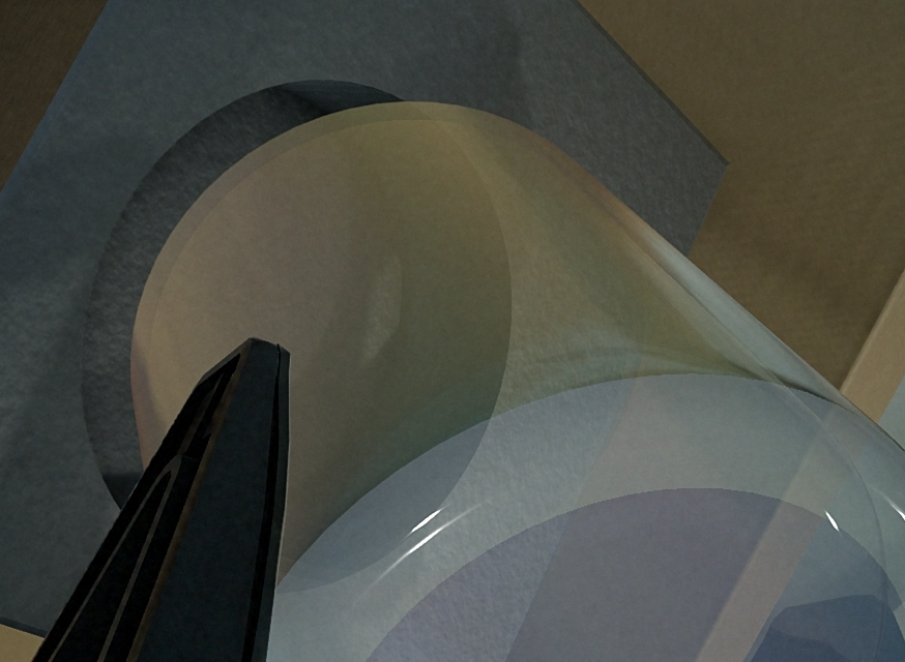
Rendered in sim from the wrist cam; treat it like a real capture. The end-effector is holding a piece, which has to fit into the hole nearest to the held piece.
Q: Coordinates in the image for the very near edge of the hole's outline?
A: (93, 275)

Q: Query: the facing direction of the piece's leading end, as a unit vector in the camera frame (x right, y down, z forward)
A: [-0.25, -0.38, 0.89]

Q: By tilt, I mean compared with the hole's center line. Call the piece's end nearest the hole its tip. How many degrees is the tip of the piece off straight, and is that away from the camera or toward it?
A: 20°, away from the camera

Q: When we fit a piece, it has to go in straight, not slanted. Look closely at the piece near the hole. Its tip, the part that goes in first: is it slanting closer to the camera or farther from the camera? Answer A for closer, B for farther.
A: B

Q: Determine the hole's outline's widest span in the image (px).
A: 522

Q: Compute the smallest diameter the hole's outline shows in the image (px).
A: 419

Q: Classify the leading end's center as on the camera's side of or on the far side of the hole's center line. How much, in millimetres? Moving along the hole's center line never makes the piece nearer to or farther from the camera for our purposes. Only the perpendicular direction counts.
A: 0.7 mm to the camera's side

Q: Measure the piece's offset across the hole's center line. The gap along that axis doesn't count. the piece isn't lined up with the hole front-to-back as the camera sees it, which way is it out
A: forward, toward the camera

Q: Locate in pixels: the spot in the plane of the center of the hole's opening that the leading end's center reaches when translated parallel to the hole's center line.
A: (321, 338)

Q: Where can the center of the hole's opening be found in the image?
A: (324, 343)

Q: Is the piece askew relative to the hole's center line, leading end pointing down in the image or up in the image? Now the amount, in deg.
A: 19° up

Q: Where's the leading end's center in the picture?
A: (400, 361)

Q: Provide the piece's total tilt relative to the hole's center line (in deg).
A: 27
